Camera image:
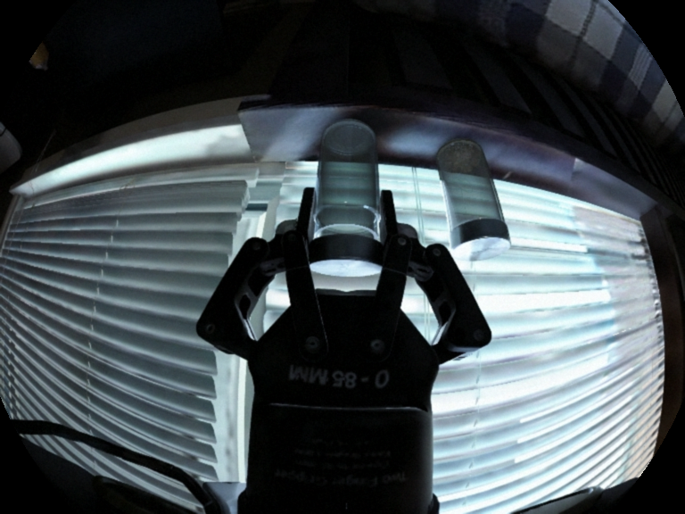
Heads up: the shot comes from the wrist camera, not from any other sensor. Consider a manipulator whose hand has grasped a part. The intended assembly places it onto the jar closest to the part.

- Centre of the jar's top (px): (345, 238)
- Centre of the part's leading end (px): (346, 247)
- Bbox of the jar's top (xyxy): [314, 223, 378, 250]
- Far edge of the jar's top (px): (345, 250)
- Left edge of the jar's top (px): (314, 237)
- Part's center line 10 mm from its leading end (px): (345, 263)
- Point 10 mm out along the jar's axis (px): (345, 254)
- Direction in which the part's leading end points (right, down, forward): [0.04, -0.96, 0.27]
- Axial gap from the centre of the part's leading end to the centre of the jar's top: 5.1 mm
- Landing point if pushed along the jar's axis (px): (346, 239)
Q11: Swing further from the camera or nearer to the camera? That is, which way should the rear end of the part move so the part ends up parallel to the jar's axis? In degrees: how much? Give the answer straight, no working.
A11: Nearer, 5°
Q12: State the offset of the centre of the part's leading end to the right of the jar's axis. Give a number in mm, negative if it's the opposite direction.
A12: +0.4
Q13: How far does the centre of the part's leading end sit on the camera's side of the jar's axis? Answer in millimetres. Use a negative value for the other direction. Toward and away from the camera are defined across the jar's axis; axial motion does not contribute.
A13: -0.9
